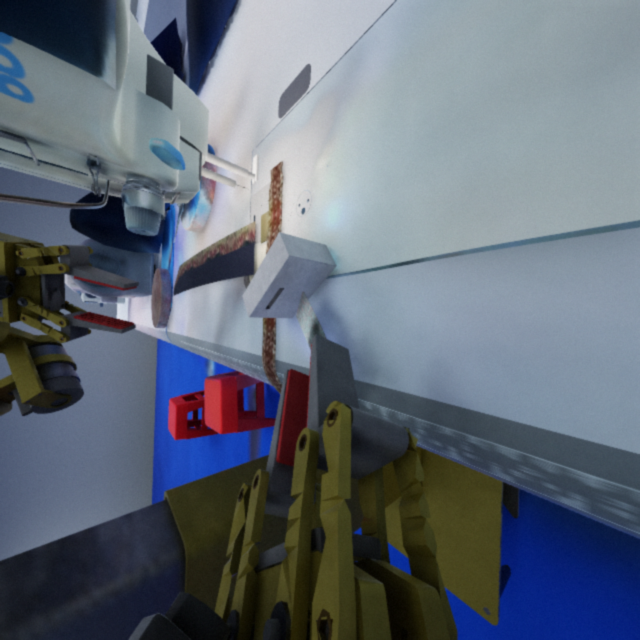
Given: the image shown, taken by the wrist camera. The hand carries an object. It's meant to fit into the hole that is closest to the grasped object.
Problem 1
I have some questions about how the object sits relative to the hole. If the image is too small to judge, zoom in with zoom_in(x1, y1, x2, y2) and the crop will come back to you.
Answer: zoom_in(240, 250, 350, 360)
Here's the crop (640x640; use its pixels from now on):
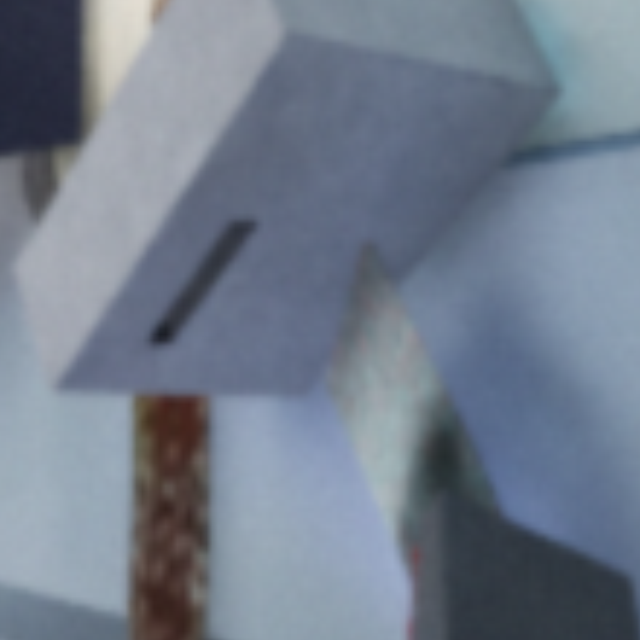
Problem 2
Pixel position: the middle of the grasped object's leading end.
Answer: (347, 314)
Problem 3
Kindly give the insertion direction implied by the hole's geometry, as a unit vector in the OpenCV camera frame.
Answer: [-0.35, -0.83, 0.44]
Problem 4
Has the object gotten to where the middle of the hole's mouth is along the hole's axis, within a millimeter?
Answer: No
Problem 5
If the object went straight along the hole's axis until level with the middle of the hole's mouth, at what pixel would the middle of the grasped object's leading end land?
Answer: (317, 239)
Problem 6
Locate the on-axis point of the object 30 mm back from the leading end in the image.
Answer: (408, 476)
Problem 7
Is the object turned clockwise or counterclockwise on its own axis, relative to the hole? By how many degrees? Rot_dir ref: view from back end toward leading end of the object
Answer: Counterclockwise, 14 deg
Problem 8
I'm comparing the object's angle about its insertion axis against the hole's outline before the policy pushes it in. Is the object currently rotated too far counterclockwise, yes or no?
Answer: Yes.
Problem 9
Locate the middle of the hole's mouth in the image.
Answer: (199, 285)
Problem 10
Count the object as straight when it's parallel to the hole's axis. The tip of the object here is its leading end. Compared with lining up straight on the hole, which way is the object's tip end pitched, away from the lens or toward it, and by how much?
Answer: Away from the lens, 14°
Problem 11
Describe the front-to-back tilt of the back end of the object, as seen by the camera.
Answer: Leaning toward the camera
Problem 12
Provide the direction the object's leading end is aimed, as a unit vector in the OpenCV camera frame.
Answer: [-0.30, -0.71, 0.64]
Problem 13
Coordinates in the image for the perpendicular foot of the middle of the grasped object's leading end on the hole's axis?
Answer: (226, 362)
